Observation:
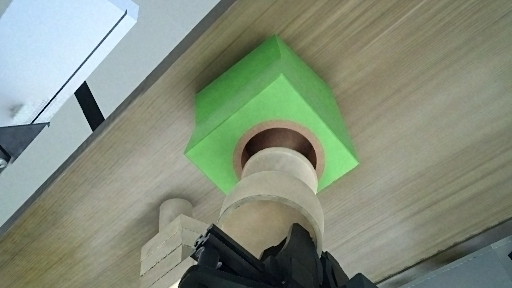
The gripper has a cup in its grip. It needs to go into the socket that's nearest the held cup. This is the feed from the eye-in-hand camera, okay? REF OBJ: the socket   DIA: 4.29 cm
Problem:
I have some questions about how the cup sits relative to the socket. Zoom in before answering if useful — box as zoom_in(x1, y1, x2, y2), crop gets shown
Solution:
zoom_in(180, 98, 370, 288)
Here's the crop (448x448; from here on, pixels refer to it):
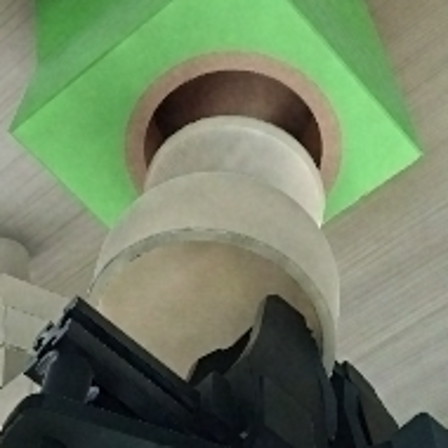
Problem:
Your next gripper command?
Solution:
Swing the cup's back end 5 deg to the right and 3 deg further from the camera, pivoting on its leading end. Shift the cup 6 mm nearer to the camera. Then slide it straight in.
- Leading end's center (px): (233, 197)
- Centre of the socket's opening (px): (232, 151)
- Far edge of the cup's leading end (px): (233, 275)
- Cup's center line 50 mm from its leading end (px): (211, 320)
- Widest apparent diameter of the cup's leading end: 180 px
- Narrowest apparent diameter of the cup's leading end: 159 px
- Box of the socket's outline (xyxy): [143, 69, 322, 227]
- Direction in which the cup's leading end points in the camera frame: [0.13, -0.38, 0.92]
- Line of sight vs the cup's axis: 28 deg
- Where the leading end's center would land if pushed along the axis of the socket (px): (233, 173)
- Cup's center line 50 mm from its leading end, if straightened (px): (235, 333)
